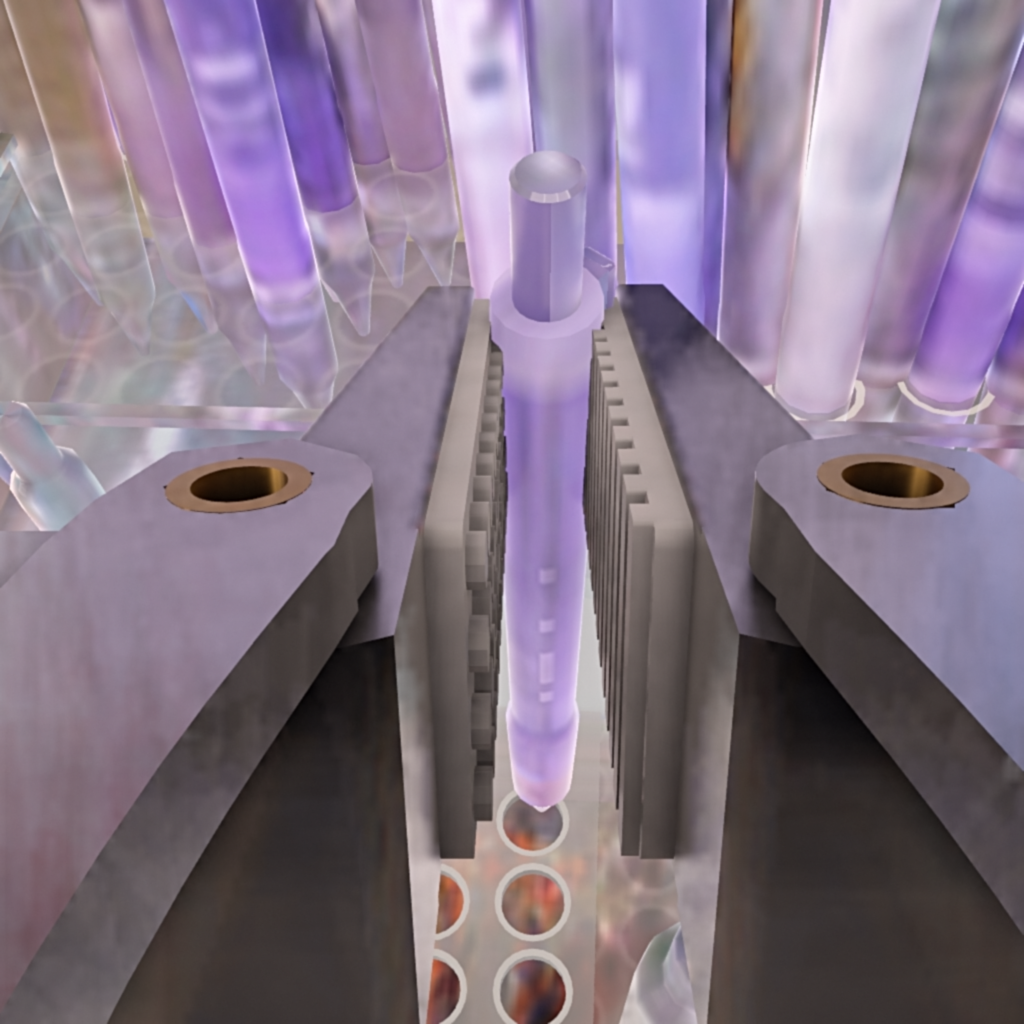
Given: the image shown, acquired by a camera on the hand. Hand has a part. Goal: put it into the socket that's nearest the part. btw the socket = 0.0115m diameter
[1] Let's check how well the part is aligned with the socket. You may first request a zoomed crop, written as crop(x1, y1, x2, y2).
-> crop(450, 720, 620, 890)
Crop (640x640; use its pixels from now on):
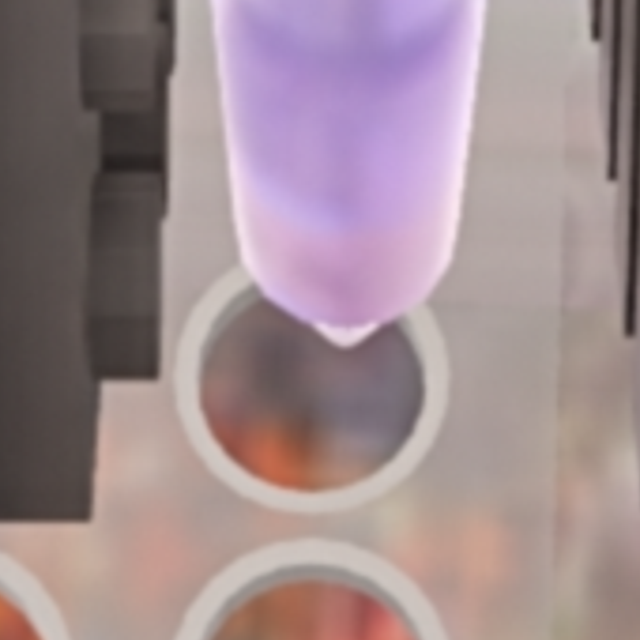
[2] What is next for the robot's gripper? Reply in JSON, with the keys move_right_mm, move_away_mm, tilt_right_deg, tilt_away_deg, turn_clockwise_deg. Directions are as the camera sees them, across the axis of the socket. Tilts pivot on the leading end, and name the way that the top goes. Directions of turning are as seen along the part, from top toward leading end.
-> {"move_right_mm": -1.7, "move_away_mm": -1.9, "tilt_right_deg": -1, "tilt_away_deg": 1, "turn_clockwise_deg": 0}
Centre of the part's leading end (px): (345, 333)
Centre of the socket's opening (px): (311, 375)
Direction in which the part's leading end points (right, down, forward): [0.02, 0.56, 0.83]
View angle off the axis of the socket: 19°
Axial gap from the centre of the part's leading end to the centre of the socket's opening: 1 mm
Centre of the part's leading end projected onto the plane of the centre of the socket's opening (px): (345, 338)
